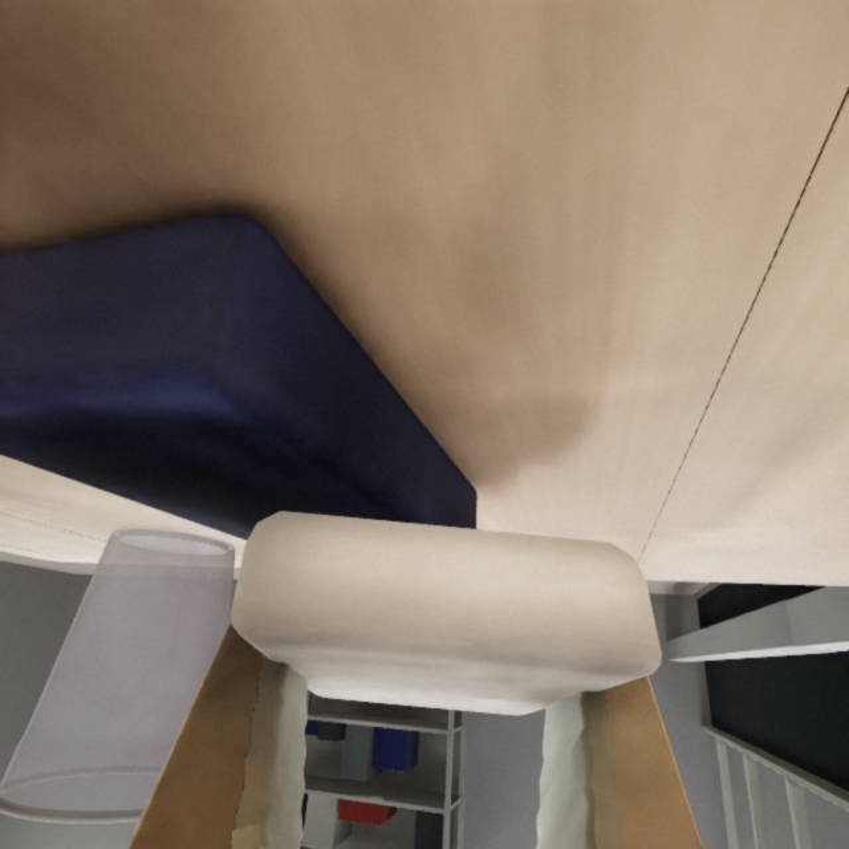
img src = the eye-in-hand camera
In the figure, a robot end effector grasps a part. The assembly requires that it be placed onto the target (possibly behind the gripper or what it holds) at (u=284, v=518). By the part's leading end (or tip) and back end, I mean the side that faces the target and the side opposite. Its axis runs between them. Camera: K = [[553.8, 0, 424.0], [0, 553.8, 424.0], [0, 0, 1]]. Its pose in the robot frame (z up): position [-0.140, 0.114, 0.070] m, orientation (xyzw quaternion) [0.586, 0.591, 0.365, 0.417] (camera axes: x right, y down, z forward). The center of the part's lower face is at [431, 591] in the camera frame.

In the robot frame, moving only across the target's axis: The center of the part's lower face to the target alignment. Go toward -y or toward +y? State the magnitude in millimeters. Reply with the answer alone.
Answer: 34.6 mm -y
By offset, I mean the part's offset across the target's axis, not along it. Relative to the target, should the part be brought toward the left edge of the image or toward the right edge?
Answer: It should be brought toward the left edge.
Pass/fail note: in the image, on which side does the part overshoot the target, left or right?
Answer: Right
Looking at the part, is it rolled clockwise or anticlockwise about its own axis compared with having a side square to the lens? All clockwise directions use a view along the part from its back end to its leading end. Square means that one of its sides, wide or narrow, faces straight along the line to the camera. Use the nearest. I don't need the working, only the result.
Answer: Clockwise
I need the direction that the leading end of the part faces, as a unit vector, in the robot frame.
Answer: [0.15, 0.01, -0.99]
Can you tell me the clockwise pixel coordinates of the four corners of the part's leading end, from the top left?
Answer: [272, 502], [623, 535], [516, 639], [329, 621]
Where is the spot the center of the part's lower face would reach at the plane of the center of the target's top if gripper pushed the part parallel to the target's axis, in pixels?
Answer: [434, 532]
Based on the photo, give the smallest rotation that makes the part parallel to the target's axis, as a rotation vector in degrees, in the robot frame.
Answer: [-1, 8, 0]
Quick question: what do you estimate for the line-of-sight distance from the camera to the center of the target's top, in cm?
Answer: 13.3 cm
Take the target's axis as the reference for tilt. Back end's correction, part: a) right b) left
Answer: a
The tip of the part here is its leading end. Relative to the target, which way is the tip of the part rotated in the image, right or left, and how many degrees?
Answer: Right, 2.0 degrees
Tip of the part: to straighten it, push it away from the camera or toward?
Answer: Toward
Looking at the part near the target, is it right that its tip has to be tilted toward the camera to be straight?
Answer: Yes
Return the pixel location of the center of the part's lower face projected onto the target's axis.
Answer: [274, 578]
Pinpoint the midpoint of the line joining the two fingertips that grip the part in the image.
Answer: [433, 613]
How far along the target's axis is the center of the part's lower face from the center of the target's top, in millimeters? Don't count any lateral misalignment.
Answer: 13.4 mm
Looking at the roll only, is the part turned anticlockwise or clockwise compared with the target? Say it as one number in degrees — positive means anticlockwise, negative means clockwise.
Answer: -19.9
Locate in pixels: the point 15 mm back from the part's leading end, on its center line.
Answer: [426, 662]
